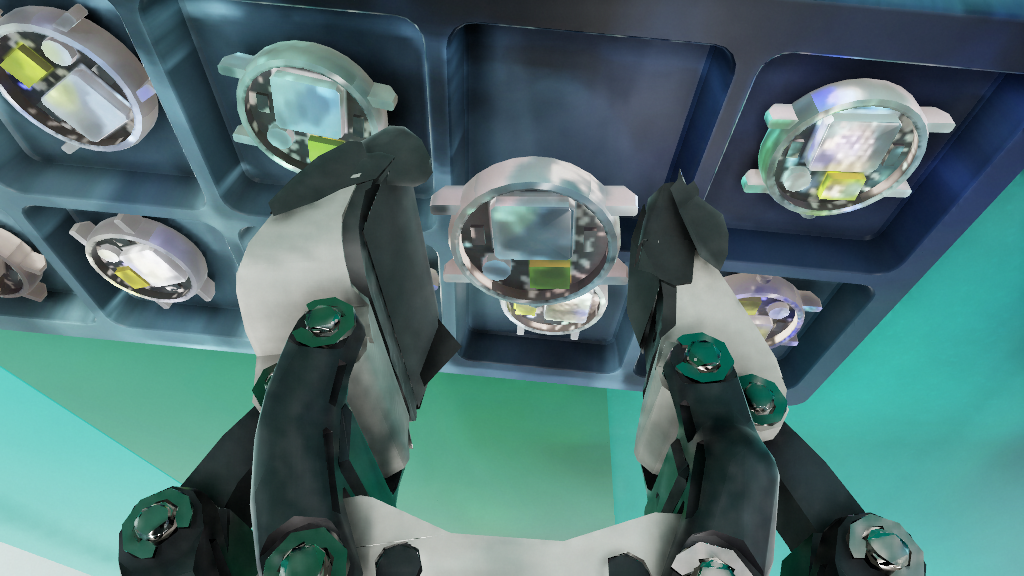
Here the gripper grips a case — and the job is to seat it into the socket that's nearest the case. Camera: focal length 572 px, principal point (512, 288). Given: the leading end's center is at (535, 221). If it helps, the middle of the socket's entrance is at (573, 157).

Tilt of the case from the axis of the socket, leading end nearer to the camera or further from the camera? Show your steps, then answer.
Leading end at (535, 221)
10 mm back along its center line: (533, 251)
If it were straight, that would be at (532, 253)
The difference has a component of 2.1 px nearer to the camera
At about 3.22 px/mm, that's 2.1 / 3.22 = 0.7 mm
Its back end leans asin(0.7 / 10) = 4° that way, so its leading end points further from the camera
Answer: Further
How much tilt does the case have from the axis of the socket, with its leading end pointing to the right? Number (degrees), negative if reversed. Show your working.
Leading end at (535, 221)
10 mm back along its center line: (533, 251)
If it were straight, that would be at (532, 253)
The difference has a component of 0.4 px to the right
At about 4.67 px/mm, that's 0.4 / 4.67 = 0.1 mm
Its back end leans asin(0.1 / 10) = 1° that way, so its leading end points to the left
Answer: -1
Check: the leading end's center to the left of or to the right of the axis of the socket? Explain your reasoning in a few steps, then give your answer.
Leading end at (535, 221), socket at (573, 157)
Gap along the axis ≈ 23.6 mm
Pushed straight in, it lands at (539, 156)
Its miss has a component of 33.6 px to the left
Scale that way ≈ 3.99 px/mm
Offset = 33.6 / 3.99 = 8.4 mm
Answer: Left
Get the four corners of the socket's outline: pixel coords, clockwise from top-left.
(446, 20), (742, 48), (663, 254), (453, 234)
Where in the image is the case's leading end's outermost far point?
(534, 277)
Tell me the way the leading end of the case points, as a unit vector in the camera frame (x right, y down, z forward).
[0.07, -0.72, 0.69]
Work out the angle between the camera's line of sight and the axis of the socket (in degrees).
37
